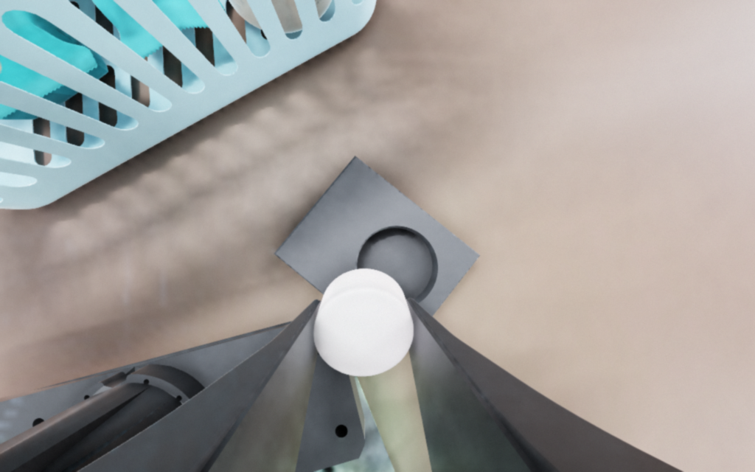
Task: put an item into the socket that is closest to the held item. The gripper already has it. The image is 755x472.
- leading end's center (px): [364, 308]
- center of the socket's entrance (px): [396, 267]
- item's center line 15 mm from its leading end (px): [364, 327]
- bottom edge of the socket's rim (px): [396, 309]
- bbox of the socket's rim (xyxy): [355, 226, 437, 309]
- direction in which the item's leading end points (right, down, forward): [-0.06, -0.22, 0.97]
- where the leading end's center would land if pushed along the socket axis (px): [364, 303]
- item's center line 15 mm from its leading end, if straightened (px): [361, 318]

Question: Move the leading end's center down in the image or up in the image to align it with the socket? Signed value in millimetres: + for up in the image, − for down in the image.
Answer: 18

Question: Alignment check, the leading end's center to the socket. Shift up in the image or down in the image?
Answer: up

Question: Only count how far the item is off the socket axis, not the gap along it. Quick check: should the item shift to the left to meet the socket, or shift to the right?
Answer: It should shift to the right.

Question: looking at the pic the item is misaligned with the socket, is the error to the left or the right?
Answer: to the left

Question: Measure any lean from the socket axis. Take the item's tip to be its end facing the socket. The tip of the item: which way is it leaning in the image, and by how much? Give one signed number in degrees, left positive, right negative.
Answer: 3°

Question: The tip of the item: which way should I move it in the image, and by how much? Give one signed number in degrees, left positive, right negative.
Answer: -3°

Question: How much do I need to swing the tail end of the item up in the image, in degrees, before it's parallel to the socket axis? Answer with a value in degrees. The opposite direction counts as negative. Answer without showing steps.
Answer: 16
